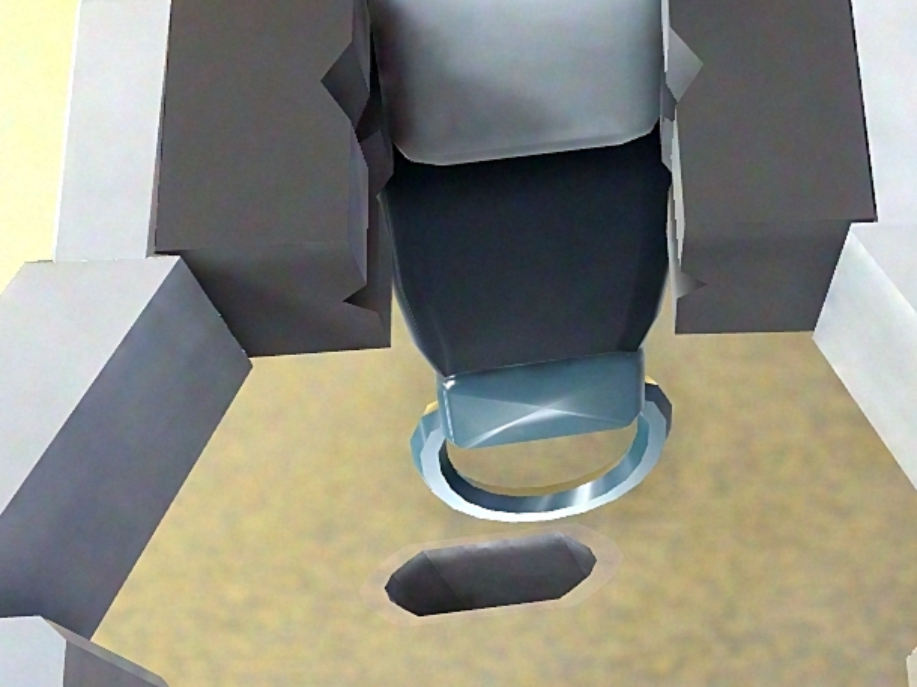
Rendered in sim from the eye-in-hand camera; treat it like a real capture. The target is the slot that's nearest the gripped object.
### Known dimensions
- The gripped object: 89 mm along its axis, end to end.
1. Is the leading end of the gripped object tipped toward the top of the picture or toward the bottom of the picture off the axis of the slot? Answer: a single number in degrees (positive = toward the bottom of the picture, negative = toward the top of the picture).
1.4
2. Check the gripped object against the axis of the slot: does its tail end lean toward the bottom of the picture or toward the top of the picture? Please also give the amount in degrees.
1.4° up
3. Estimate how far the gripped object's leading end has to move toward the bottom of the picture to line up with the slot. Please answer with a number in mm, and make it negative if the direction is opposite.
-5.6
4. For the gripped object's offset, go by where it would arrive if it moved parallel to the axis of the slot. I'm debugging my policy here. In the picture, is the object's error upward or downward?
Downward
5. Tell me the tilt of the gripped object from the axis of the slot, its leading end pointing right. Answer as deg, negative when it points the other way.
-14.3
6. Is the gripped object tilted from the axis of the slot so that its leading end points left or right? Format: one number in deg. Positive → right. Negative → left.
-14.3
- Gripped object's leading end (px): [547, 511]
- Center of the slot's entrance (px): [489, 574]
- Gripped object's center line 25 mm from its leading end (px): [537, 347]
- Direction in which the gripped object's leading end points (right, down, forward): [0.00, 0.66, 0.75]
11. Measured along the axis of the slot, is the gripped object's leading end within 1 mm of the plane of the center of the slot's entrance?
No
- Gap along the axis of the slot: 21.9 mm
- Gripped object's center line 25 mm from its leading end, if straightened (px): [455, 359]
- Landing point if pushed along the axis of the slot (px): [610, 615]
